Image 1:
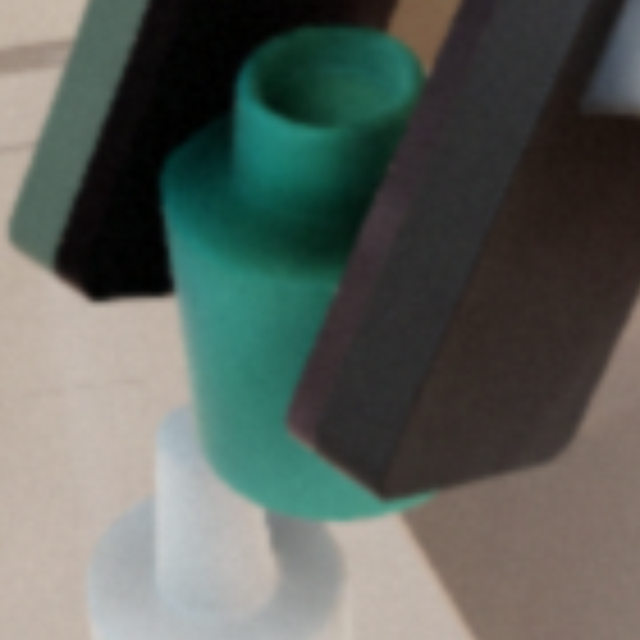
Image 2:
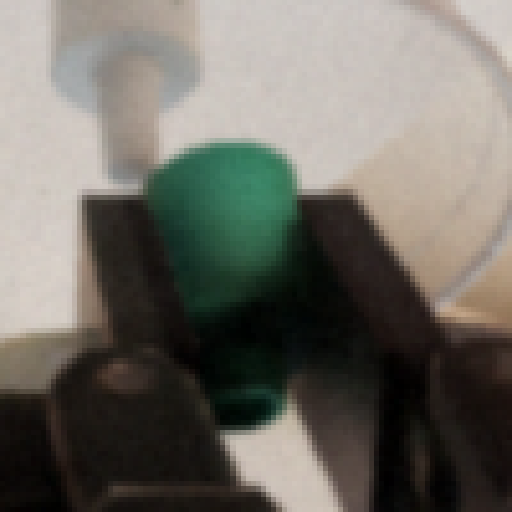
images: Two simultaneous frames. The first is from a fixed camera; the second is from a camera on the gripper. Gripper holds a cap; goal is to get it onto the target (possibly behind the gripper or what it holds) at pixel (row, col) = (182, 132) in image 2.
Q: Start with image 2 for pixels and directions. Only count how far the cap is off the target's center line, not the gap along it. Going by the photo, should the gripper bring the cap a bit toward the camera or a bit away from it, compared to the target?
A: A bit away from the camera, 2.3 mm.
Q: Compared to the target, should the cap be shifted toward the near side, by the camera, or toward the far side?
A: Toward the far side, 2.3 mm.
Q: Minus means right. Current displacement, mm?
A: -9.2 mm
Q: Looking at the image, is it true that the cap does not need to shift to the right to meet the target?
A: Yes
